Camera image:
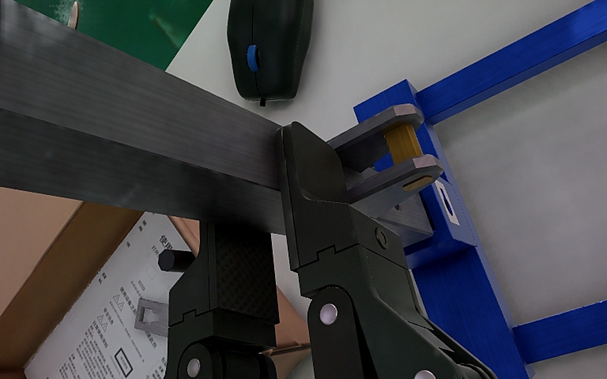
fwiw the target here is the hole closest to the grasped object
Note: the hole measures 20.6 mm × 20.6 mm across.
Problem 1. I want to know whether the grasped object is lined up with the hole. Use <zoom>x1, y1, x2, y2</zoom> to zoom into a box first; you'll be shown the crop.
<zoom>340, 140, 520, 320</zoom>
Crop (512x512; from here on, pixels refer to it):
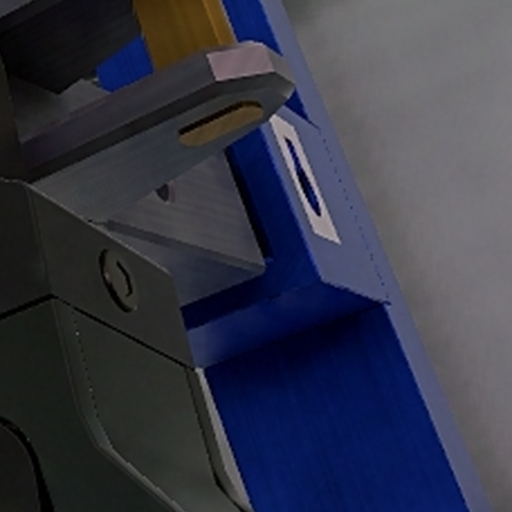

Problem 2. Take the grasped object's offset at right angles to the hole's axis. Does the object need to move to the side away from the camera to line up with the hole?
Yes

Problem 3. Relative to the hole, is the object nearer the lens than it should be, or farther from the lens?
Nearer

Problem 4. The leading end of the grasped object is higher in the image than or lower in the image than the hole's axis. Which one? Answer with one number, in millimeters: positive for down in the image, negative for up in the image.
1.9

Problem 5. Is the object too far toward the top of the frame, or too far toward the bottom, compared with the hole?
Too far toward the bottom

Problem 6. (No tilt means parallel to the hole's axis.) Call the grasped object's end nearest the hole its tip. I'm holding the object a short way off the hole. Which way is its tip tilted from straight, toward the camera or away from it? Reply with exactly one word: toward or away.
toward

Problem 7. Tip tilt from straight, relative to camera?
4° toward the camera.
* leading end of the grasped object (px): (181, 232)
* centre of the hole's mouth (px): (176, 216)
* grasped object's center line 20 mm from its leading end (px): (120, 213)
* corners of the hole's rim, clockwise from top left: (88, 177), (218, 120), (270, 257), (134, 311)
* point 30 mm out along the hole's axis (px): (97, 186)
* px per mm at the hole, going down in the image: 6.9
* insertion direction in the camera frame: [0.50, 0.17, 0.85]
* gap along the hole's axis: 4.5 mm
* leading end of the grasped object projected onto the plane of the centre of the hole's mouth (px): (191, 235)
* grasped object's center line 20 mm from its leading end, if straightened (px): (129, 214)
